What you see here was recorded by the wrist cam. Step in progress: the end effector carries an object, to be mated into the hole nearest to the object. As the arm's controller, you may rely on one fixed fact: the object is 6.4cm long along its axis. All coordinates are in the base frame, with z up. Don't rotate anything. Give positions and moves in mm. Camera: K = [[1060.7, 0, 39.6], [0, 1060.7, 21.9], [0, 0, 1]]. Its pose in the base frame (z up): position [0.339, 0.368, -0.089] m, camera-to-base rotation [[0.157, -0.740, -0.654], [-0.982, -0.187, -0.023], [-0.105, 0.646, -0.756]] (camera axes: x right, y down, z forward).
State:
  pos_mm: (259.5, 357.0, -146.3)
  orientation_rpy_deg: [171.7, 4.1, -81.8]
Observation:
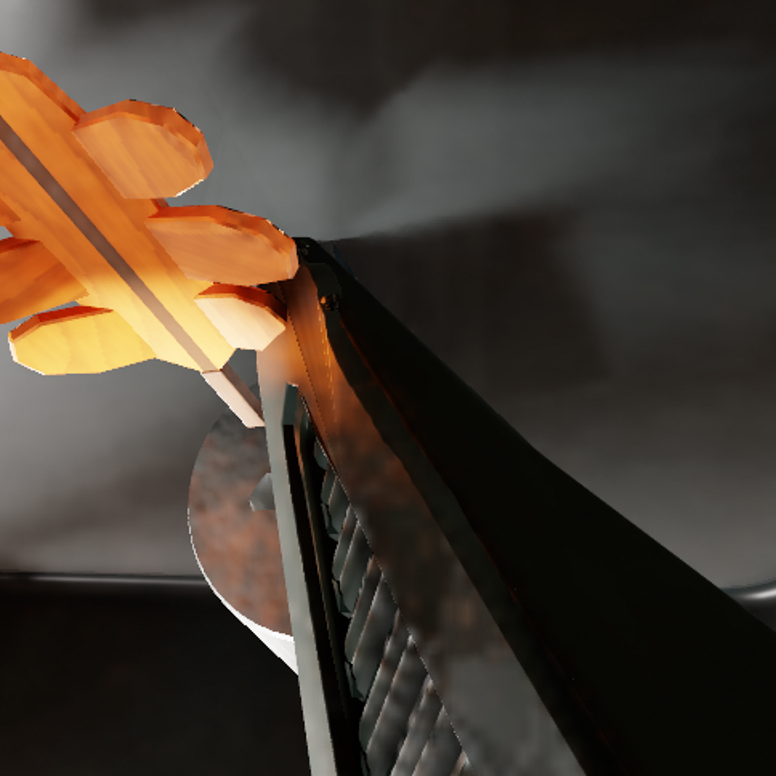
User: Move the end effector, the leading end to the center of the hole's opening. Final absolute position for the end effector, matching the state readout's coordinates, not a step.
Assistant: (258.2, 350.8, -140.5)
